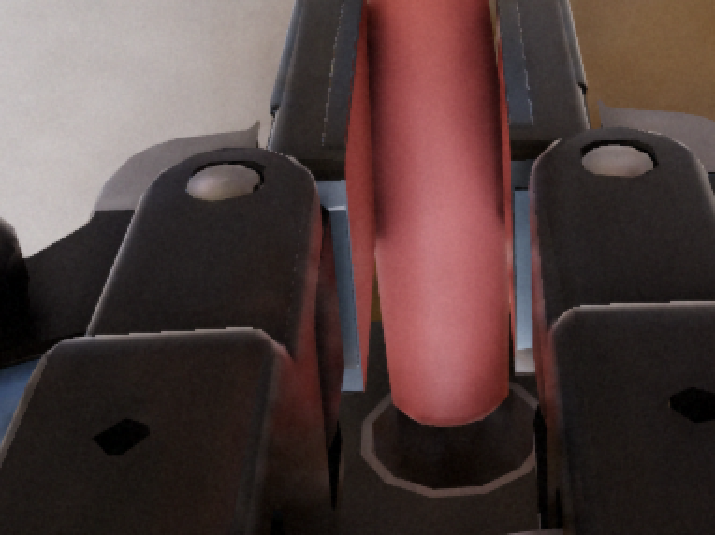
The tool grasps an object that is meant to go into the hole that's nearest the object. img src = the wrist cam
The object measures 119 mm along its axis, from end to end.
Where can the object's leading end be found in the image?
(450, 412)
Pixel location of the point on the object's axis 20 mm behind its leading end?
(441, 218)
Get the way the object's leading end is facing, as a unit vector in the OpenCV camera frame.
[0.04, 0.99, 0.09]
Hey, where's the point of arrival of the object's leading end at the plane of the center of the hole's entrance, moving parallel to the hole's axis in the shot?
(452, 435)
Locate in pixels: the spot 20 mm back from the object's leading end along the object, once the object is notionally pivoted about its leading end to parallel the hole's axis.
(440, 242)
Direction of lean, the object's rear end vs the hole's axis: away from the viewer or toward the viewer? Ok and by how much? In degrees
Away, 20 degrees
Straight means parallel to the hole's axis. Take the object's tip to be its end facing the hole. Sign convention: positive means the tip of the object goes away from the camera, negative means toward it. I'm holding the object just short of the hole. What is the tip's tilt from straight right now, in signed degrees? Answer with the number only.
-20
